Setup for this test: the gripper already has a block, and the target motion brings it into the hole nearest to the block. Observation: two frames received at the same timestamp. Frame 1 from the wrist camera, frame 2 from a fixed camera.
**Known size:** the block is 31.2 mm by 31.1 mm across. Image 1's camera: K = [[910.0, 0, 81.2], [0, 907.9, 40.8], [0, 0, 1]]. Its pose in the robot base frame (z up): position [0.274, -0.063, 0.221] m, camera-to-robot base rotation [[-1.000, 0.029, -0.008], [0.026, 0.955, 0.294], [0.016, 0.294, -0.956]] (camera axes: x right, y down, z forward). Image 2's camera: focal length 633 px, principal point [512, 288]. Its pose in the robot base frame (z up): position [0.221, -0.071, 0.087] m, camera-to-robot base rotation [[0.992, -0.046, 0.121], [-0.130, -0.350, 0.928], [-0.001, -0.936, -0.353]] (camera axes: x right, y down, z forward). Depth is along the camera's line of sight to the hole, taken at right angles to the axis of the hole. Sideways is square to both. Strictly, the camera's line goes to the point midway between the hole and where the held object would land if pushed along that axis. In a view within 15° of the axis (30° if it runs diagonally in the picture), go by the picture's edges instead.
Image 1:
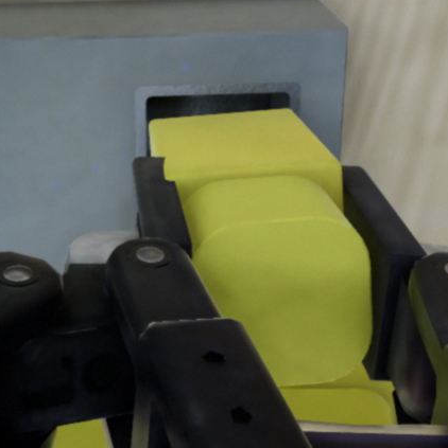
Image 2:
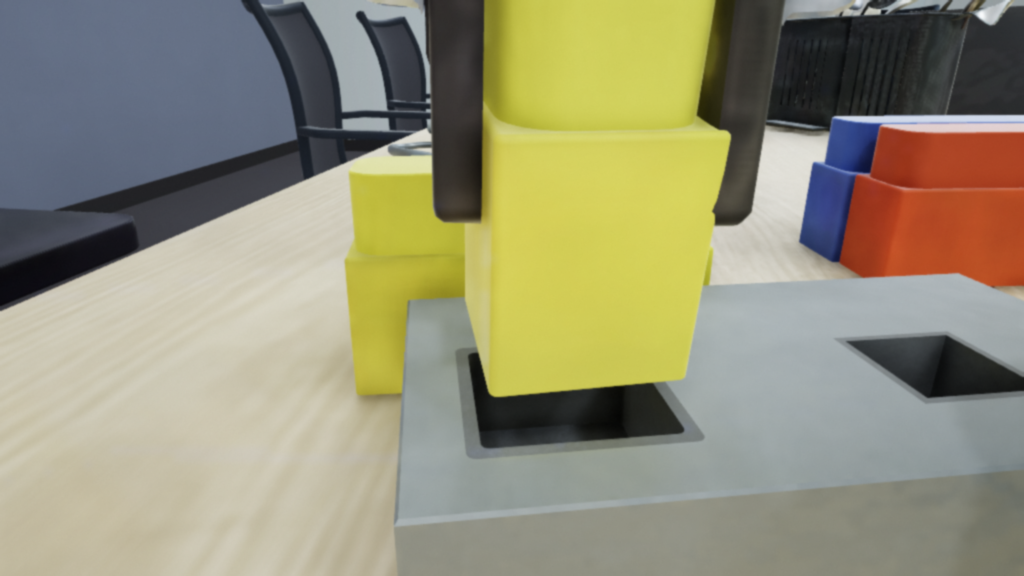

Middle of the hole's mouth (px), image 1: [216, 160]
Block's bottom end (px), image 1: [224, 182]
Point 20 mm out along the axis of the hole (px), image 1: [231, 201]
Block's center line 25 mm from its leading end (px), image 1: [244, 224]
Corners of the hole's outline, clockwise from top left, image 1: [145, 96], [290, 92], [284, 222], [146, 226]
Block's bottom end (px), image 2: [565, 334]
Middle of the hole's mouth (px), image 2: [564, 388]
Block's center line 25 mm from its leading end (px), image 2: [576, 196]
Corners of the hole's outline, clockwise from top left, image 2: [467, 353], [625, 343], [687, 433], [481, 449]
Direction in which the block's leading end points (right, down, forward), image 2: [-0.03, 0.88, 0.47]
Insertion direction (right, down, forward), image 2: [0.00, 0.94, 0.35]
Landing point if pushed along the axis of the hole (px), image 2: [563, 386]
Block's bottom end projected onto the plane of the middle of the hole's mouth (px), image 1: [217, 163]

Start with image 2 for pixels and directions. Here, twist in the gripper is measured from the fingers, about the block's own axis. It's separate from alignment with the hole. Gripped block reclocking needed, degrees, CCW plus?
-7.4°

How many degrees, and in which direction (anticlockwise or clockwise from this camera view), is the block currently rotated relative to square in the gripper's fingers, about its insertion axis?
7.4°, anticlockwise

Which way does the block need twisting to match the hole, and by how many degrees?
Clockwise, 3.3°

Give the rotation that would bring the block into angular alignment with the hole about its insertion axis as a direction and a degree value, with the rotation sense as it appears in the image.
clockwise 3.3 deg

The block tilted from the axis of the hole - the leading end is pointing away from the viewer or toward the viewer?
Away

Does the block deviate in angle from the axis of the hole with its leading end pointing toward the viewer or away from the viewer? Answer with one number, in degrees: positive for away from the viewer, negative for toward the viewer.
7.1

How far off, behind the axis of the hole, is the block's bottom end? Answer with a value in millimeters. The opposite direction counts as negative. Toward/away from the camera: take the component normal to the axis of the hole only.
0.5

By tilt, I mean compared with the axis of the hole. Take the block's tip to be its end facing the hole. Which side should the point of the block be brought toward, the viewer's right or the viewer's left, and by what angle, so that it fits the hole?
The viewer's right, 2.4°

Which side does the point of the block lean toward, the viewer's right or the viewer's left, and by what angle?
The viewer's left, 2.4°
